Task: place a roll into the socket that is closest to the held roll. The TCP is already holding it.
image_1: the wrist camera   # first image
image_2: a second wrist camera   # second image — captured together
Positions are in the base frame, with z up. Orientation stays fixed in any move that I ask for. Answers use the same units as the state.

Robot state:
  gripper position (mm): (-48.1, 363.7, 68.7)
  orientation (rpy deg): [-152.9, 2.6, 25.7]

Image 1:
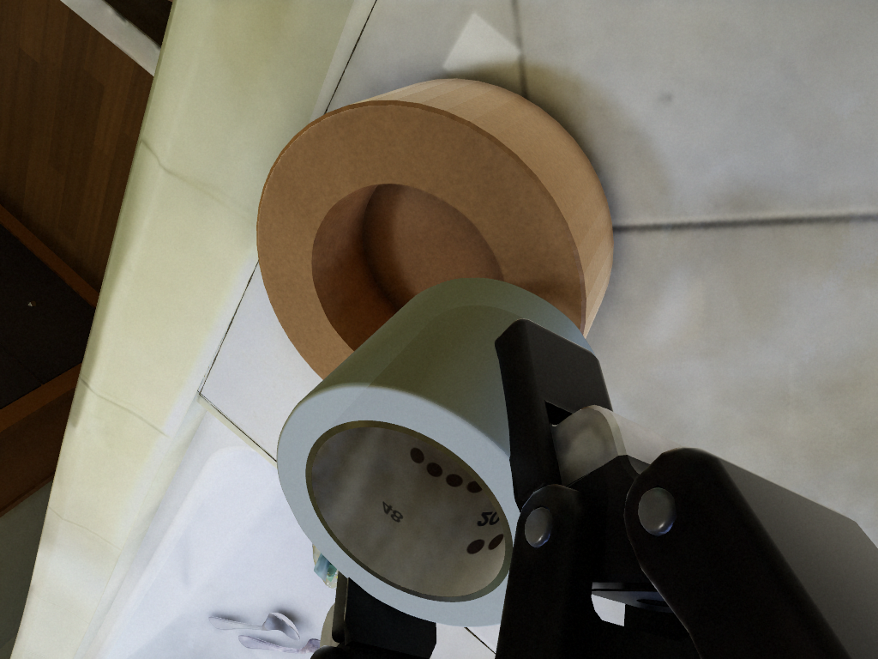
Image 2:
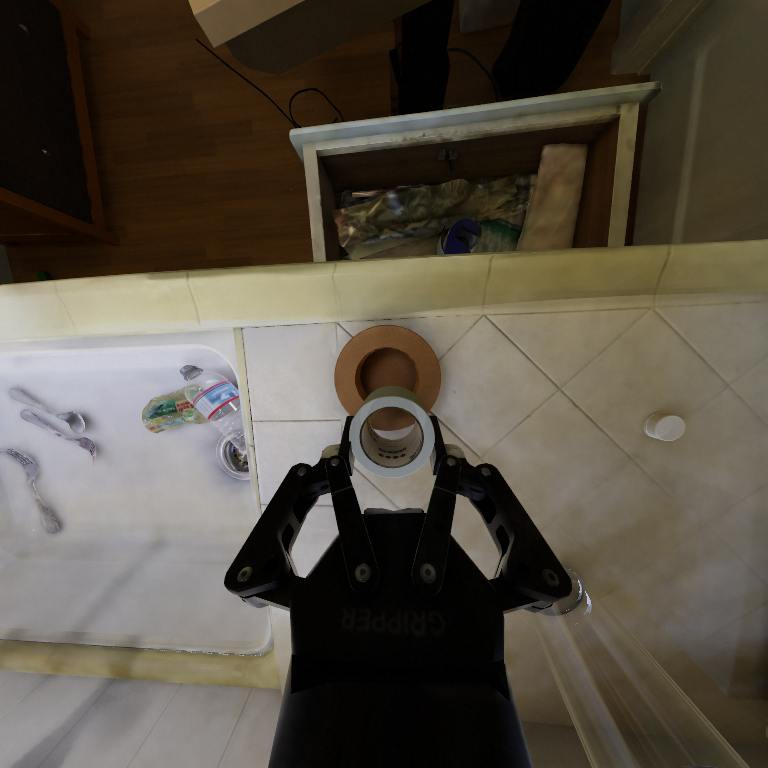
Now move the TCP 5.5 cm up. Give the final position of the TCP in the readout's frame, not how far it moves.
(-48.1, 363.7, 123.7)
